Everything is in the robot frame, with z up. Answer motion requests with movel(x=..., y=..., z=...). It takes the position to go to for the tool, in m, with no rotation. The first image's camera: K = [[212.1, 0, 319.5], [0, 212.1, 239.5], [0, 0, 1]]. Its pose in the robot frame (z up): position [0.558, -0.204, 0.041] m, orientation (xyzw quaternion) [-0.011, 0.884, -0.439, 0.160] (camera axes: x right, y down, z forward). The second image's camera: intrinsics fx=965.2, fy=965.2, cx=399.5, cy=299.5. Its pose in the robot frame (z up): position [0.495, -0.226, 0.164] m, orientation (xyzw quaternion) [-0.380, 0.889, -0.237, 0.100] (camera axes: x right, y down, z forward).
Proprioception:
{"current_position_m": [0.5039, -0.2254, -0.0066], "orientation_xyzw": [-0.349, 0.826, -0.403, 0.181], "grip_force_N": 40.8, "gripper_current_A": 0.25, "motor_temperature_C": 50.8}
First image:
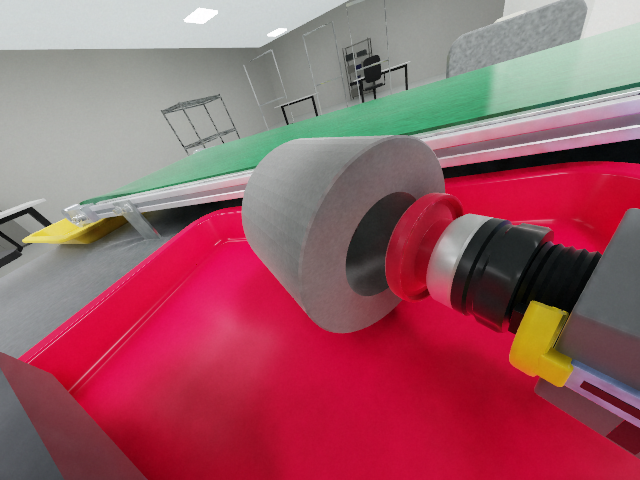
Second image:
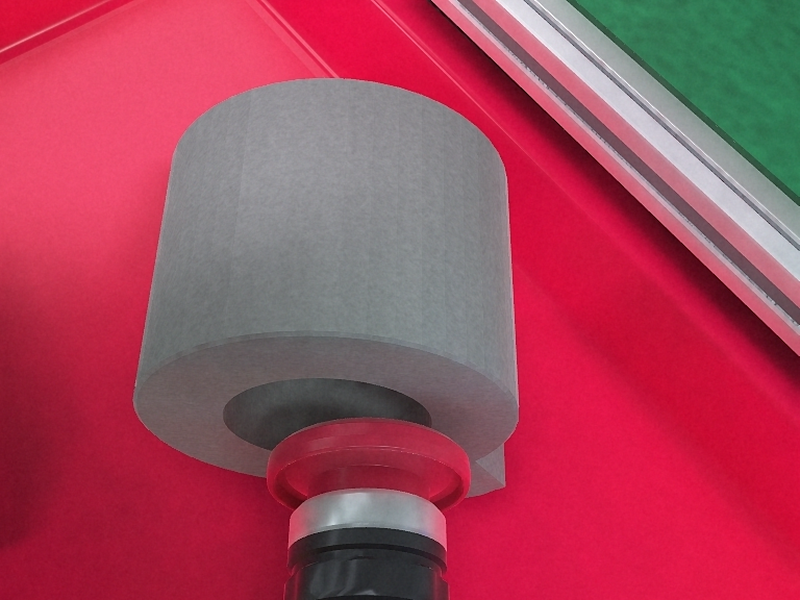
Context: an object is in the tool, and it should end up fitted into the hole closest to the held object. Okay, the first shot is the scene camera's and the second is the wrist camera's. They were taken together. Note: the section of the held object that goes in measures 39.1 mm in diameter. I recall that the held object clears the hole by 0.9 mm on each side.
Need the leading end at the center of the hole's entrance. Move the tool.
movel(x=0.5132, y=-0.2230, z=-0.0046)

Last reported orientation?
[-0.349, 0.826, -0.403, 0.181]
